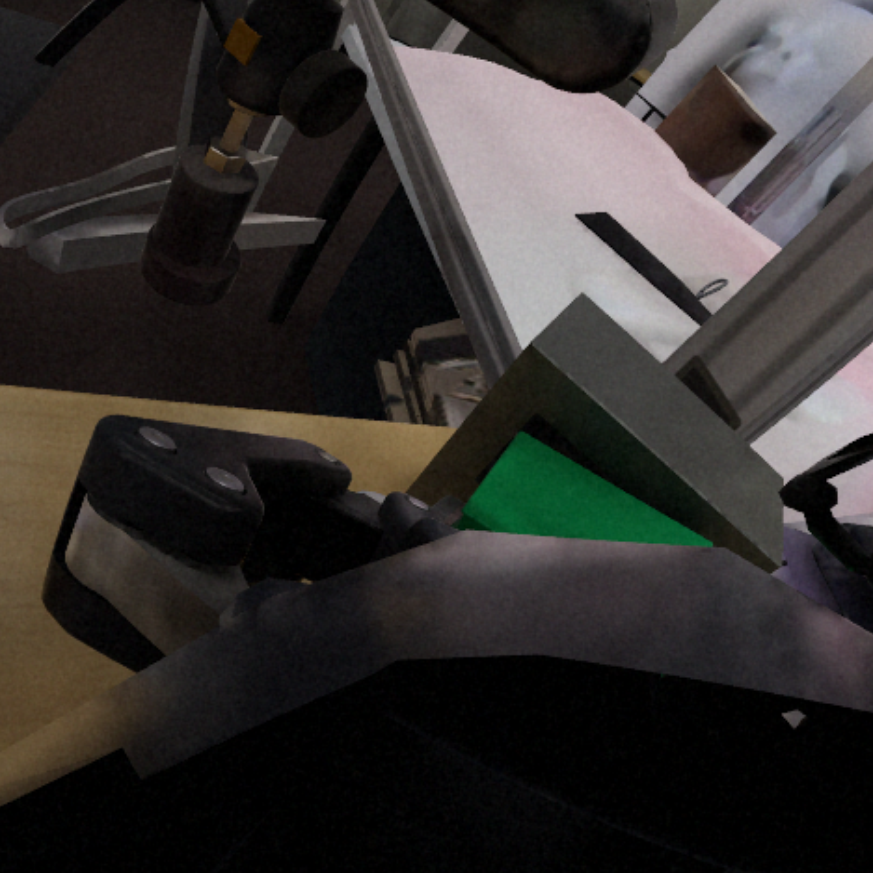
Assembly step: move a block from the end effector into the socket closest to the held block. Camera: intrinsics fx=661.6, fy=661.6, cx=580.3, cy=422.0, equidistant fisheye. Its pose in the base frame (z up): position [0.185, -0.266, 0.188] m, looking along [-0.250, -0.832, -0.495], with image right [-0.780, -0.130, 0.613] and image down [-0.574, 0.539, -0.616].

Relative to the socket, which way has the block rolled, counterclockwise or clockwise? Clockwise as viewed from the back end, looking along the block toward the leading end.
counterclockwise
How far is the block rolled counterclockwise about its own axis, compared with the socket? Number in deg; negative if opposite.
12
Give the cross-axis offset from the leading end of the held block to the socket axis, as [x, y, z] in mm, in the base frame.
[1.4, -0.2, -2.8]
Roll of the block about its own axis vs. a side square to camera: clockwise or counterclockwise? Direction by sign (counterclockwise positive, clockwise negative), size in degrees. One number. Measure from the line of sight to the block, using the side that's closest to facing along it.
-8
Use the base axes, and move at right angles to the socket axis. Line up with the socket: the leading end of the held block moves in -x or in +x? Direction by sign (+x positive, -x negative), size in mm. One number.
1.4
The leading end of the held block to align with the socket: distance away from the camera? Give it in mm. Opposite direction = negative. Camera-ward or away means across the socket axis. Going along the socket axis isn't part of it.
2.2
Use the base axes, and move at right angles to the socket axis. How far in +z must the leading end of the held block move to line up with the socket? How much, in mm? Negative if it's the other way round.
-2.8
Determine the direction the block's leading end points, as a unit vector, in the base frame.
[-0.16, -0.99, 0.07]
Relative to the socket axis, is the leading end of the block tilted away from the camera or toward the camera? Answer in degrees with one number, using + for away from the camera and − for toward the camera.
-4
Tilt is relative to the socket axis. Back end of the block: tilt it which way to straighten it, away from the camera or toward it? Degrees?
Toward the camera, 4°
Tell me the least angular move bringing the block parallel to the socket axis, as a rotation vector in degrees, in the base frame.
[4, -1, -1]
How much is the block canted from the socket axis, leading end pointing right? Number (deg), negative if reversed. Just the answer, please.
0
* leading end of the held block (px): (594, 522)
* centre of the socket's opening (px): (586, 519)
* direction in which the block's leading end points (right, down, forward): [0.29, -0.49, 0.82]
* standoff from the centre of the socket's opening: 2.5 mm
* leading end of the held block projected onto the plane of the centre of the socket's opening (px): (596, 517)
